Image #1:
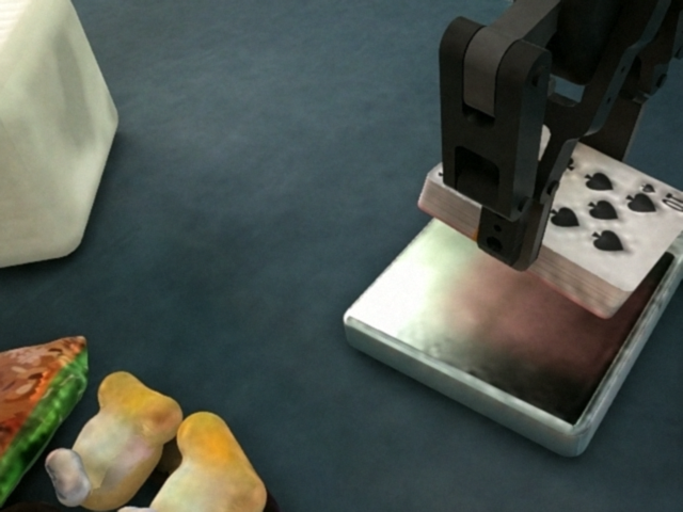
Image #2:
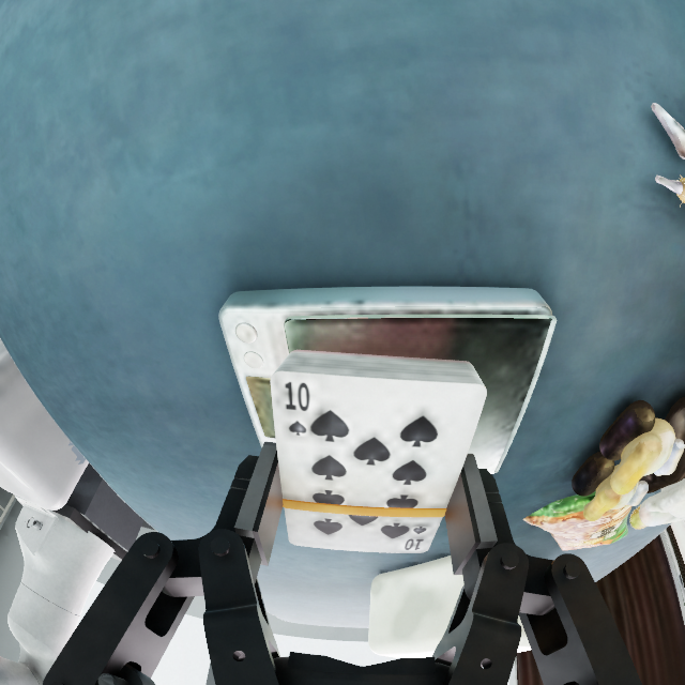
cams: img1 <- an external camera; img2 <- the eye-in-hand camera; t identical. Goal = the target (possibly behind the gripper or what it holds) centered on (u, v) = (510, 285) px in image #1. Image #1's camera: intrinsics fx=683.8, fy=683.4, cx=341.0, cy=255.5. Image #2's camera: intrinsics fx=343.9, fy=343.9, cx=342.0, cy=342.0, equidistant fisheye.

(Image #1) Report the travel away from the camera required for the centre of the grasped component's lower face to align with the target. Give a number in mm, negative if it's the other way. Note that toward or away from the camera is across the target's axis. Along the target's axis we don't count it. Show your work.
Image #1: leading end at [545, 218], target at [510, 285]
Image #2: leading end at [370, 458], target at [416, 417]
Let g be the gap along the axis, d the offset away from image #1's camera, and s the offset to the right in image #1
s ≈ 11.8 mm
In image #1 it looks 27.4 mm out along the axis: 0.69 g + 0.72 d - 0.02 s = 27.4
In image #2 it looks -18.0 mm across the axis (right is positive): -0.96 d - 0.26 s = -18.0
Solving: g = 23.8 mm, d = 15.6 mm
Final answer: -15.6

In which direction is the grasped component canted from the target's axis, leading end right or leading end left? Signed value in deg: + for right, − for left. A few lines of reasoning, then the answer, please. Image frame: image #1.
Leading end at [545, 218]
10 mm back along its center line: [550, 200]
If it were straight, that would be at [546, 198]
The difference has a component of 3.9 px right
At about 2.71 px/mm, that's 3.9 / 2.71 = 1.4 mm
Its rear end leans asin(1.4 / 10) = 8° that way, so its leading end points left
Final answer: -8

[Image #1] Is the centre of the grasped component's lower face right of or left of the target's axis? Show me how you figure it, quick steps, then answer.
Leading end at [545, 218], target at [510, 285]
Gap along the axis ≈ 23.9 mm
Pushed straight on, it lands at [541, 261]
Its miss has a component of 29.5 px right
Scale that way ≈ 2.5 px/mm
Offset = 29.5 / 2.5 = 11.8 mm
Final answer: Right

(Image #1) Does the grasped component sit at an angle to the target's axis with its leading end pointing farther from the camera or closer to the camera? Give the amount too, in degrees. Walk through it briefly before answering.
Leading end at [545, 218]
10 mm back along its center line: [550, 200]
If it were straight, that would be at [546, 198]
The difference has a component of 1.2 px closer to the camera
At about 1.65 px/mm, that's 1.2 / 1.65 = 0.7 mm
Its rear end leans asin(0.7 / 10) = 4° that way, so its leading end points farther from the camera
Final answer: Farther, 4 degrees

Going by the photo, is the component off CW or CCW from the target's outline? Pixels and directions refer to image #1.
It's off 5° CW.

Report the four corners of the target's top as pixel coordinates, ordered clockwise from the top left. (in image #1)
[468, 185], [676, 254], [571, 431], [344, 317]

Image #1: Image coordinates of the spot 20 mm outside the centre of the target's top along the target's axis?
[511, 250]

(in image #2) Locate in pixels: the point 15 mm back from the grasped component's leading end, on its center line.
[370, 489]

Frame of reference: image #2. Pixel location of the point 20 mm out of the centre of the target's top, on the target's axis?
[420, 455]

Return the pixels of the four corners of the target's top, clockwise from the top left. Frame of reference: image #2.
[282, 320], [556, 319], [496, 473], [314, 476]

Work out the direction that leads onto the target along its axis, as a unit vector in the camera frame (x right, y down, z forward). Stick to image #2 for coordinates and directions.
[0.07, -0.58, 0.81]

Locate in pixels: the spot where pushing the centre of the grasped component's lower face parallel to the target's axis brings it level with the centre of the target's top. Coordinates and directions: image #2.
[371, 410]
